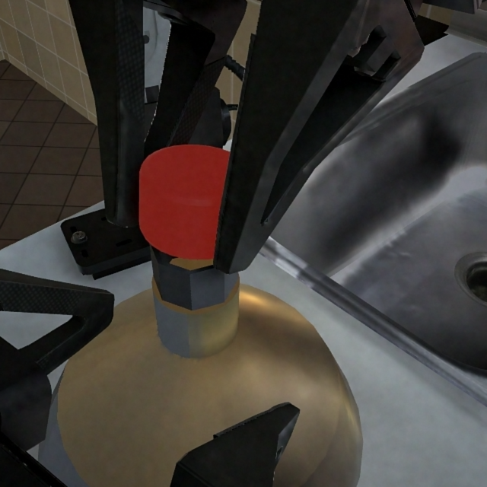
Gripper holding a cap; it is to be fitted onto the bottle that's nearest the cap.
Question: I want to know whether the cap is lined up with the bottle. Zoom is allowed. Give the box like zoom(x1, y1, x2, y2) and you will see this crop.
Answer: zoom(110, 150, 270, 310)
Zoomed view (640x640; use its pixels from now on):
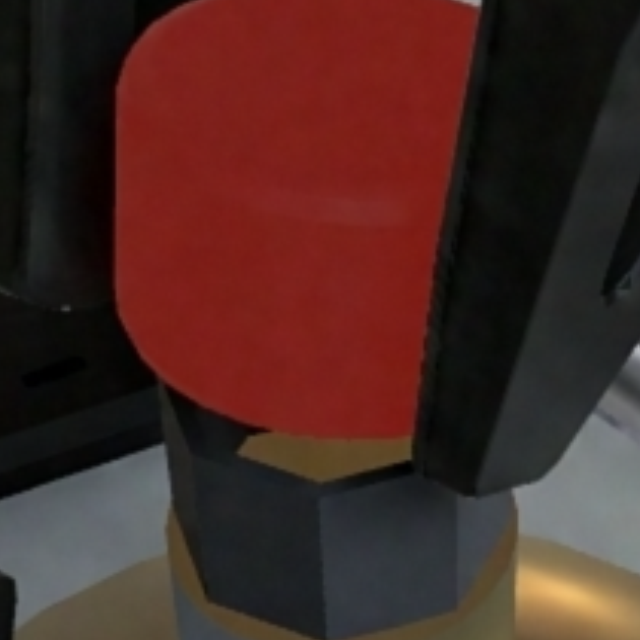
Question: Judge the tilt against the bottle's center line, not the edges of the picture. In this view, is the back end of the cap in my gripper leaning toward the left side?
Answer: No
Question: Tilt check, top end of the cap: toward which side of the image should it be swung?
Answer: Left
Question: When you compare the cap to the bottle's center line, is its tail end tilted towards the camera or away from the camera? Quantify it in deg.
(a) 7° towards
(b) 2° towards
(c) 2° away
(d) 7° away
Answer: d
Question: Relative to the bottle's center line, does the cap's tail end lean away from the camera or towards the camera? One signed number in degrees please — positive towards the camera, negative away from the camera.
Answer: -7
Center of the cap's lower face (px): (338, 316)
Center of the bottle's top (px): (334, 366)
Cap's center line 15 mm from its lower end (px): (352, 137)
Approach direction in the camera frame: [-0.02, 0.73, 0.69]
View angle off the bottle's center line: 47°
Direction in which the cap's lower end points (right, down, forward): [-0.12, 0.81, 0.58]
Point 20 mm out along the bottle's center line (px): (323, 152)
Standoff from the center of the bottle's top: 5.1 mm
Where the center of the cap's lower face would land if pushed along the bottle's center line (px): (340, 368)
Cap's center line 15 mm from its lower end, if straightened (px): (329, 152)
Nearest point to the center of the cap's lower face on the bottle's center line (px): (331, 315)
